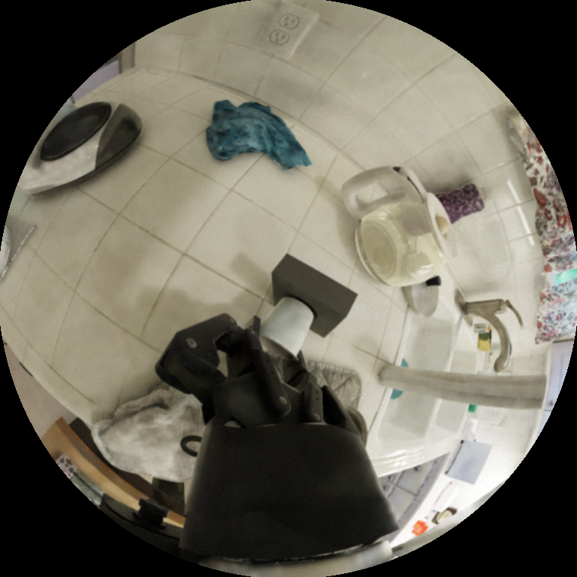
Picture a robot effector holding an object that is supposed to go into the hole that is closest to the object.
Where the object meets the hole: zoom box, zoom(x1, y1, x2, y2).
zoom(240, 260, 340, 360)
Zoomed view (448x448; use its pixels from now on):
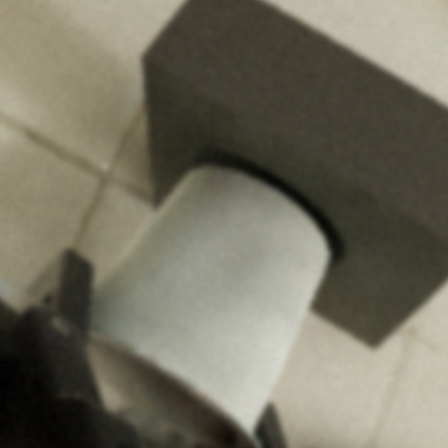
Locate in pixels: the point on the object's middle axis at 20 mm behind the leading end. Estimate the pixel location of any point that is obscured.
(211, 292)
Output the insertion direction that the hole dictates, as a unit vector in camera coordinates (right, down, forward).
[0.54, -0.75, 0.37]
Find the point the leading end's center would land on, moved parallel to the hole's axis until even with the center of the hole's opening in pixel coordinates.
(264, 208)
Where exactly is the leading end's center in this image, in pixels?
(258, 217)
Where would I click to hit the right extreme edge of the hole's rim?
(342, 260)
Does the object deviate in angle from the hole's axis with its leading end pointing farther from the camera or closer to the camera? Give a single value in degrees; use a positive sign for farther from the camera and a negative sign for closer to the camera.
+5
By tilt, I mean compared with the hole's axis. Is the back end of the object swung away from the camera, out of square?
No
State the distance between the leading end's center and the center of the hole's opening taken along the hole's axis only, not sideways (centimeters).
0.27
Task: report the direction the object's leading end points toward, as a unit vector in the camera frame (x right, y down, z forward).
[0.50, -0.73, 0.46]
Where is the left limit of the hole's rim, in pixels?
(186, 156)
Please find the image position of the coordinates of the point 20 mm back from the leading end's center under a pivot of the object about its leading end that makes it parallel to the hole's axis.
(208, 292)
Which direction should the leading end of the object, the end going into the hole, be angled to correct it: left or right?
right
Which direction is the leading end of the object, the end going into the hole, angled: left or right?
left
